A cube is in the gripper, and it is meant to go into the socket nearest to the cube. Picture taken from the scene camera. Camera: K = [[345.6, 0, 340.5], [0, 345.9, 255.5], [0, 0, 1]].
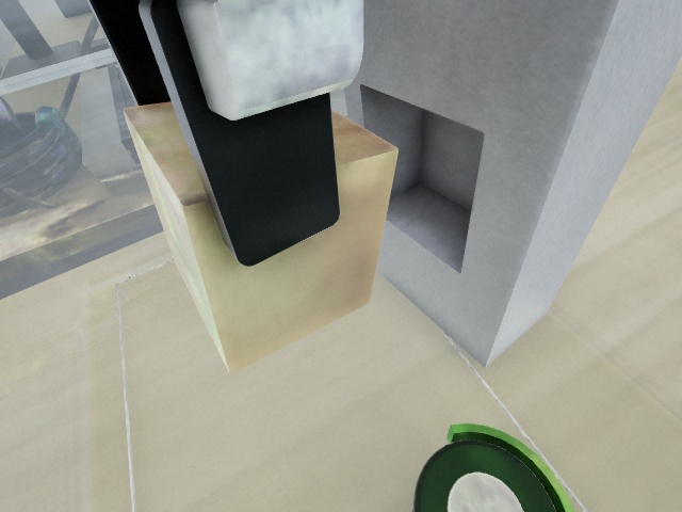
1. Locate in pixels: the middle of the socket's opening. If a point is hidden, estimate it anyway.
[412, 182]

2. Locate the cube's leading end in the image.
[333, 197]

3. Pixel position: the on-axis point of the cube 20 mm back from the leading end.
[274, 216]

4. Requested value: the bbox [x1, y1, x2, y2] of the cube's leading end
[293, 84, 401, 303]

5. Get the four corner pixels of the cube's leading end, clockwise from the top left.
[293, 84], [401, 148], [371, 303], [296, 224]

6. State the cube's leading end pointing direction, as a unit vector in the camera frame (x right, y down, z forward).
[0.82, -0.34, 0.46]

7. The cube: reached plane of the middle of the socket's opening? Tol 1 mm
No

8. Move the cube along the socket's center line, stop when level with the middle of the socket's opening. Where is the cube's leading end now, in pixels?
[401, 159]

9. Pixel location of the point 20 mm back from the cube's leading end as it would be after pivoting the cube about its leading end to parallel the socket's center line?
[277, 228]

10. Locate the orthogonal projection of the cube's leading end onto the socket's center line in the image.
[346, 221]

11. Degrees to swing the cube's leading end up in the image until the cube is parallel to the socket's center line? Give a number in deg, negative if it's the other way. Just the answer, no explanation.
9

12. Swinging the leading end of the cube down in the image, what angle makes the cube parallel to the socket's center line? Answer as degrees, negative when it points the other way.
-9

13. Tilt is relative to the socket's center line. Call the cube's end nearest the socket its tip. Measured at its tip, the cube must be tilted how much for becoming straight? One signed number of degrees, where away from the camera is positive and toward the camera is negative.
-9°

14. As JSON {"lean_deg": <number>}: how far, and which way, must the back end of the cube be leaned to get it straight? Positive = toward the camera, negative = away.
{"lean_deg": -9}

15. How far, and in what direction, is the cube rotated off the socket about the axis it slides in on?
3 degrees clockwise

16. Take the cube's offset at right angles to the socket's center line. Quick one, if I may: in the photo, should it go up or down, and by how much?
Down, 8.3 mm

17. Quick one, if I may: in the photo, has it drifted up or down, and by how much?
Up, 8.3 mm
